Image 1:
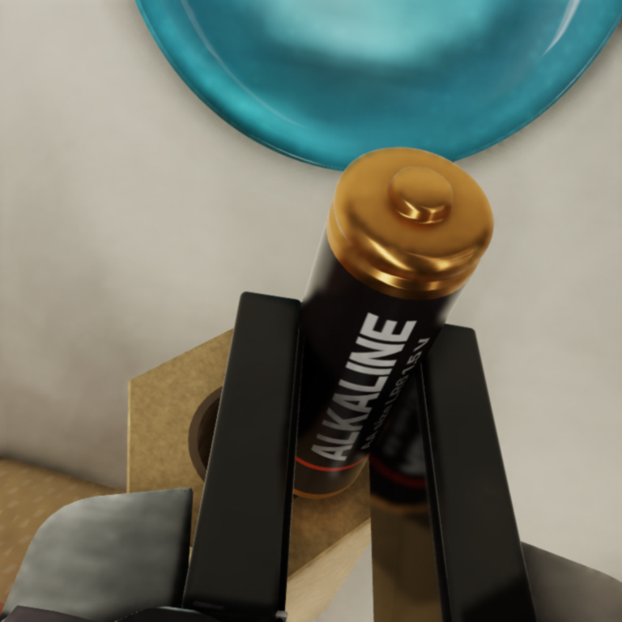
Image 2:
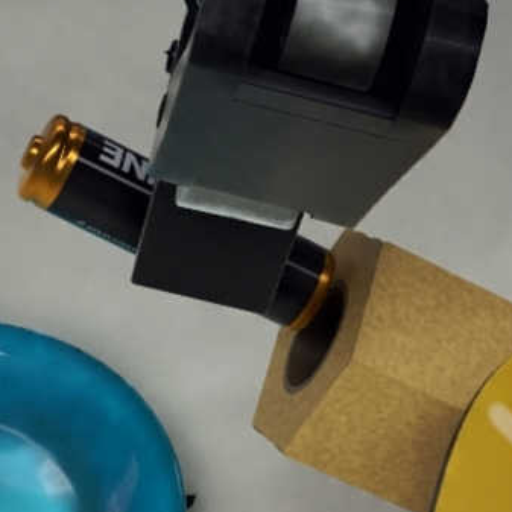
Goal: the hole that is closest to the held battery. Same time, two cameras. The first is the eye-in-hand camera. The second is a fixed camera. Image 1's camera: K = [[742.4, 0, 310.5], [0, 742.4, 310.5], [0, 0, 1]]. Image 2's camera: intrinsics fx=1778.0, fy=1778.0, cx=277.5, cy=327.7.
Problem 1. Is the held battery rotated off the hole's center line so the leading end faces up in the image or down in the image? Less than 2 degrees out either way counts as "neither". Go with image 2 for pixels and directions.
neither

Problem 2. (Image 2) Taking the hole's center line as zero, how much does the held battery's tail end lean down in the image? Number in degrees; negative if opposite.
-1
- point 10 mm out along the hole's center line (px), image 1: [268, 402]
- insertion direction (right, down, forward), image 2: [0.87, 0.40, 0.29]
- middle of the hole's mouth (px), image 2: [315, 336]
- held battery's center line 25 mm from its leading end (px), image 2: [175, 223]
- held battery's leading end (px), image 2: [315, 293]
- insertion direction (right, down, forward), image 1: [-0.17, 0.60, 0.79]
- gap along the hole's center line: 1.7 mm
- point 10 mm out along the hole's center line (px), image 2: [258, 310]
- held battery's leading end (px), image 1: [311, 451]
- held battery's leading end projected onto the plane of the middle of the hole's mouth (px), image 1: [309, 457]
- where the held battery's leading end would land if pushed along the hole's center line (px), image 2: [324, 297]

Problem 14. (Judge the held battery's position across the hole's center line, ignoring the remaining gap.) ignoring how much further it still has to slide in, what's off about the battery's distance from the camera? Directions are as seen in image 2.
it's too far

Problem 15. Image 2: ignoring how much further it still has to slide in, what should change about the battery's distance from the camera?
make it closer
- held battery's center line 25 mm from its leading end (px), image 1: [353, 351]

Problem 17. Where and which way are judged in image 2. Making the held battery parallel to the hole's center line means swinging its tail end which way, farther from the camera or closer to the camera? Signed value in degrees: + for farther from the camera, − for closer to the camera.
0
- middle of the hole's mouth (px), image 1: [259, 438]

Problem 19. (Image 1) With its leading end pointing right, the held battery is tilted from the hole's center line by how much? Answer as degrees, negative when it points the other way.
-1
